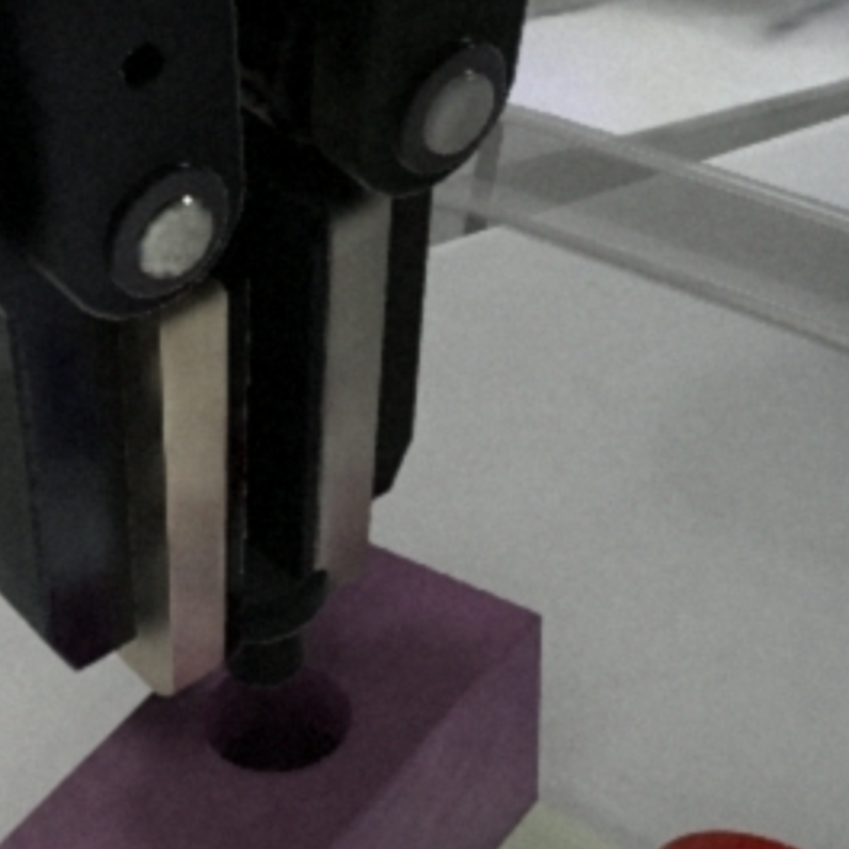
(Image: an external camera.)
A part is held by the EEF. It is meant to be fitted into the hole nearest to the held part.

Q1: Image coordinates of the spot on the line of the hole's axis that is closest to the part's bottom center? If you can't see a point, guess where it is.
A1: (274,697)
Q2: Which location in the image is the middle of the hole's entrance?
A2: (276,715)
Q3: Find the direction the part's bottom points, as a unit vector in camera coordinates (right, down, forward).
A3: [0.16, 0.67, 0.73]
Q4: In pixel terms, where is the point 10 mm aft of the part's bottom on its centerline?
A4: (252,570)
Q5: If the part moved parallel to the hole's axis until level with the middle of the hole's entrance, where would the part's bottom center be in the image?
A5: (267,681)
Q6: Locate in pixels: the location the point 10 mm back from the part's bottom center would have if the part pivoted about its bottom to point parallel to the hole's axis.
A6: (254,564)
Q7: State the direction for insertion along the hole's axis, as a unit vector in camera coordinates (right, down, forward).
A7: [0.14, 0.71, 0.69]
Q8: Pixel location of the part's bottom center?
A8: (265,663)
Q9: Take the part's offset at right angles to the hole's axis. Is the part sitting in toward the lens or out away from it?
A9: out
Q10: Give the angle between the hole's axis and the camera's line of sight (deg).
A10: 42.8 deg
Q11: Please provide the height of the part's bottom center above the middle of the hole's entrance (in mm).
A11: 2 mm
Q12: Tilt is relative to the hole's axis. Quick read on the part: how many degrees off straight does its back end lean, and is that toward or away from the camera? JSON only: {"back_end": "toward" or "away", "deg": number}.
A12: {"back_end": "toward", "deg": 3.3}
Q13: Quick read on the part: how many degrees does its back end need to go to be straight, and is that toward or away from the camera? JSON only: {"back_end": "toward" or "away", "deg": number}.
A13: {"back_end": "away", "deg": 3.3}
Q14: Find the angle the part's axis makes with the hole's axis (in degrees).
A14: 3.4 deg
